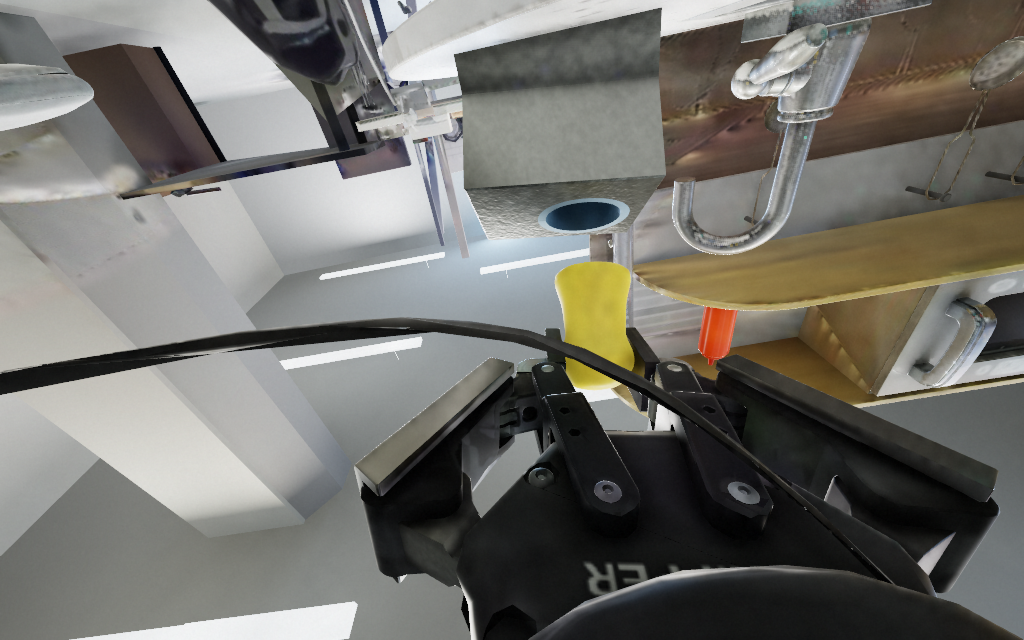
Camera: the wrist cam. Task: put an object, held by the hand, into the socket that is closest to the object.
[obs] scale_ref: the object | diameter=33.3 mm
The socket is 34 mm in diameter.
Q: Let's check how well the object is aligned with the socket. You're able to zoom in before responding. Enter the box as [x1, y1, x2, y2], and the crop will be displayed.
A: [440, 110, 730, 400]
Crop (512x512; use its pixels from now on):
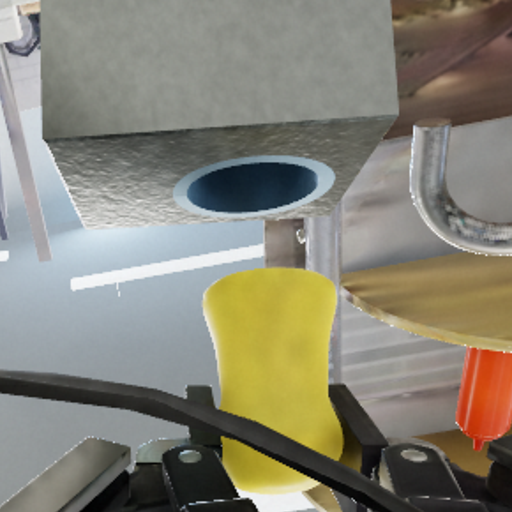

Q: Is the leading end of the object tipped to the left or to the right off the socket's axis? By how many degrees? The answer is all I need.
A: 0°

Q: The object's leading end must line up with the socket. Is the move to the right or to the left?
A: left

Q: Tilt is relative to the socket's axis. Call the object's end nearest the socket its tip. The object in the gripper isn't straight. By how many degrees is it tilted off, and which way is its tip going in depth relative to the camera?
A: 7°, tip away from the camera
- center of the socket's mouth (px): (251, 190)
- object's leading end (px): (266, 288)
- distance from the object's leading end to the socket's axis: 2.7 mm
